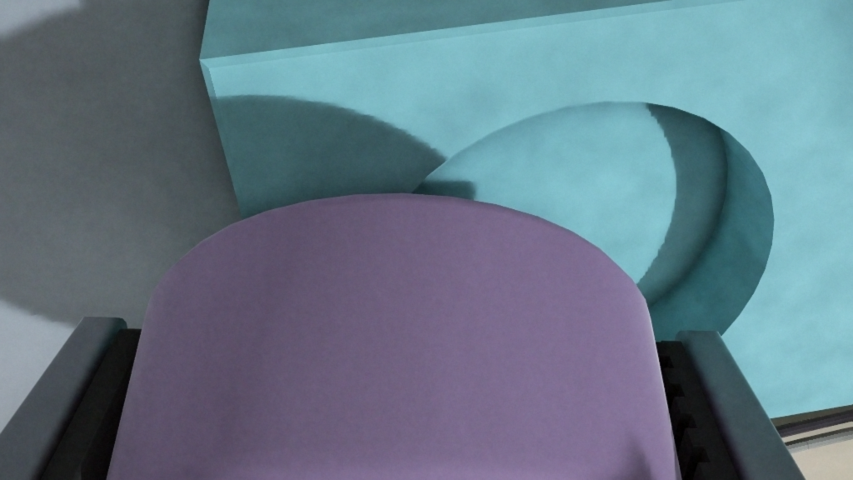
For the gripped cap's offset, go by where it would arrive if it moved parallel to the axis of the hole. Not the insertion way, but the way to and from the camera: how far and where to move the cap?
12.8 mm farther from the camera
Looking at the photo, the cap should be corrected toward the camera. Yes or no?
No
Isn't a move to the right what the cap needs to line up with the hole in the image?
Yes
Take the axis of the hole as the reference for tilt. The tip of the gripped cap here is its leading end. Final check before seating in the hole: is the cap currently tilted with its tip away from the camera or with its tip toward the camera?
It is tilted with its tip 14° toward the camera.
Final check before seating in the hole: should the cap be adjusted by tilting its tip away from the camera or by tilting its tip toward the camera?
It should be adjusted by tilting its tip 14° away from the camera.
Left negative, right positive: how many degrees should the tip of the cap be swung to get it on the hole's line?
-12°
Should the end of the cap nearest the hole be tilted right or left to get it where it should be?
left
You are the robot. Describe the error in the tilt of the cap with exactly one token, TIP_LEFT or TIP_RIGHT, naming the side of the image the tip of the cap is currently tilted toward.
TIP_RIGHT
